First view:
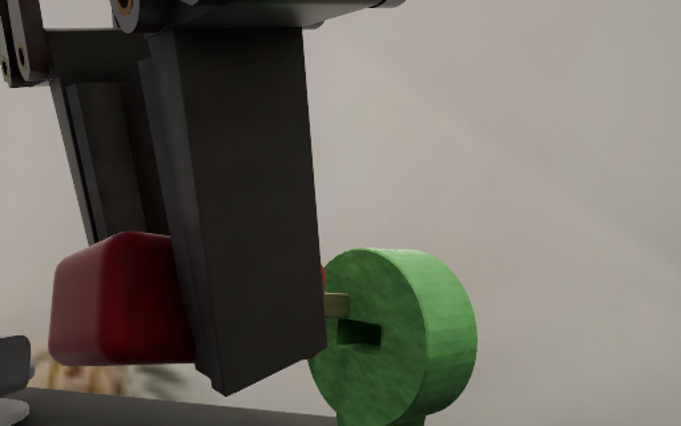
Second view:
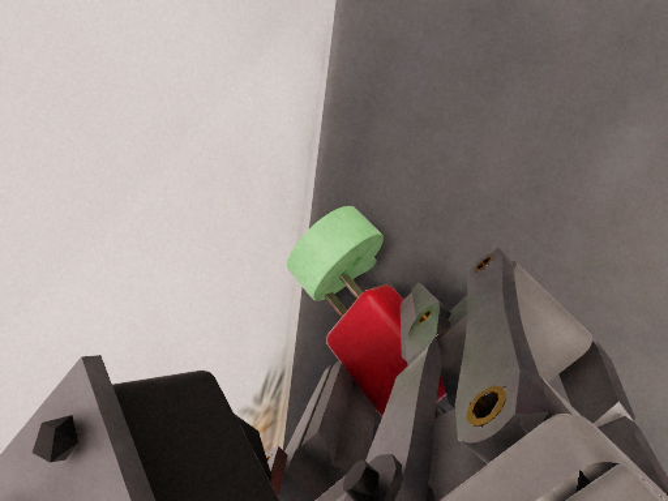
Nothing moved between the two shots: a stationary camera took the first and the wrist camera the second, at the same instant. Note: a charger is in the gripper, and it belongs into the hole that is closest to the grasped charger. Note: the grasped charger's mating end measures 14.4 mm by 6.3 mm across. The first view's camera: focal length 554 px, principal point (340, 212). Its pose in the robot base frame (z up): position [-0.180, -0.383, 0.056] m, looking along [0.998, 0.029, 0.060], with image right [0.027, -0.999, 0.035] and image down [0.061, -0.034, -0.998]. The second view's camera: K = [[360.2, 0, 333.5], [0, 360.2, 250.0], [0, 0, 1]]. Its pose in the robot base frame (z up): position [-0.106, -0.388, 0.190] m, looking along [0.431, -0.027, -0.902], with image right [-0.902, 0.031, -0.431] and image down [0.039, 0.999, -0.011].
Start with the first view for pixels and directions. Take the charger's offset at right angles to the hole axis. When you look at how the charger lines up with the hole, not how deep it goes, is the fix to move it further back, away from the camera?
No
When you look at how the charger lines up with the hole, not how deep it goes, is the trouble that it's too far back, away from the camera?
Yes
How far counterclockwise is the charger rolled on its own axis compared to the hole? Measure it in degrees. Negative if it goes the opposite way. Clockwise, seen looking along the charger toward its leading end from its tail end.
10
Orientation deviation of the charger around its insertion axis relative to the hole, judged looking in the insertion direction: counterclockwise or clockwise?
counterclockwise
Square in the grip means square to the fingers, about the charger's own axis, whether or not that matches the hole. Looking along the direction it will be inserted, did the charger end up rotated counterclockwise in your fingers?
Yes
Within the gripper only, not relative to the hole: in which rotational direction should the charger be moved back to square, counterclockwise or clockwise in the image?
Clockwise
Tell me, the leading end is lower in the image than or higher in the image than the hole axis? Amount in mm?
7.8 mm higher
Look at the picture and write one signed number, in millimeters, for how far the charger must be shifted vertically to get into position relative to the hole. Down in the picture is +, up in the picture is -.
+7.8 mm
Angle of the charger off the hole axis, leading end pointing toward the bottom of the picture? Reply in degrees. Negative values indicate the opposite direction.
4
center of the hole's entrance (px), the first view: (358, 336)
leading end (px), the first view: (332, 307)
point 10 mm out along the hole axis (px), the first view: (328, 339)
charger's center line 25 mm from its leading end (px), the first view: (251, 305)
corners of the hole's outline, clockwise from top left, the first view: (337, 317), (381, 325), (380, 357), (336, 346)
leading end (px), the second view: (335, 284)
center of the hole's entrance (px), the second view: (349, 268)
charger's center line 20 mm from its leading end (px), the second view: (363, 317)
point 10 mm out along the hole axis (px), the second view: (363, 283)
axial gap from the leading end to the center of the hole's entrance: 1.8 mm
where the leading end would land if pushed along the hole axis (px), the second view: (332, 281)
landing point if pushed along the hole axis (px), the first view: (337, 307)
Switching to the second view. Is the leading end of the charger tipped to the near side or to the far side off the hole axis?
far side
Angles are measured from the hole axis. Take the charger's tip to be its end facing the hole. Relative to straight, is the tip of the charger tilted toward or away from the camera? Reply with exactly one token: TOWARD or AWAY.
AWAY
